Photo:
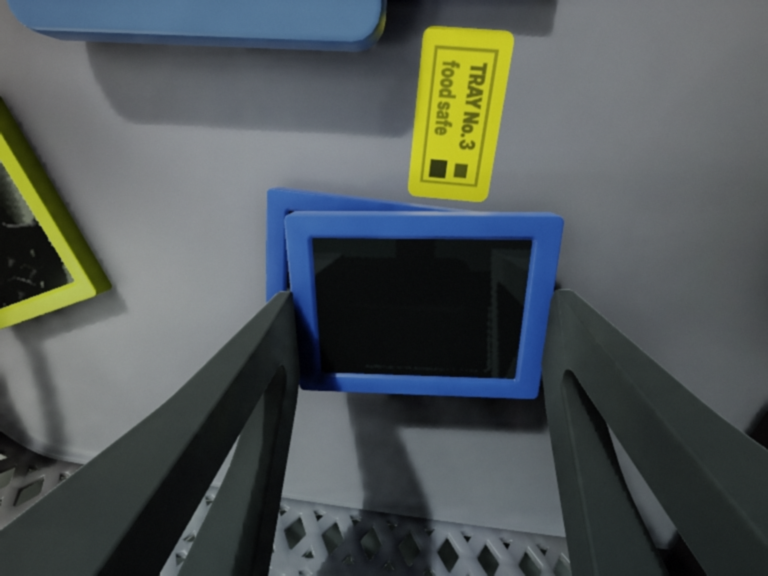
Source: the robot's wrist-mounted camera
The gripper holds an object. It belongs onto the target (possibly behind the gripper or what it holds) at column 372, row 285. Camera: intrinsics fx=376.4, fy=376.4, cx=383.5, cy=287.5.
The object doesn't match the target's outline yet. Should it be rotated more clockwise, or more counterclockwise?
It should be rotated more clockwise.
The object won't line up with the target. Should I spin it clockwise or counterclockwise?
Spin it 6.7° clockwise.
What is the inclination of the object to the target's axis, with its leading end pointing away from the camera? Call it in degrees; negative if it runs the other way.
+0.2
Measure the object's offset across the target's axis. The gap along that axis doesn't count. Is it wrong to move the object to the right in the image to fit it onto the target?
Yes
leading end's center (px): [417, 302]
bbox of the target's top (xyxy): [263, 186, 501, 373]
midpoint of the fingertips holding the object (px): [418, 309]
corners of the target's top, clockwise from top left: [264, 186], [501, 215], [467, 373], [263, 343]
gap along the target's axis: 8.4 mm
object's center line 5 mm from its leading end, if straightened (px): [417, 311]
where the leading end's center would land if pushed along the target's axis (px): [417, 290]
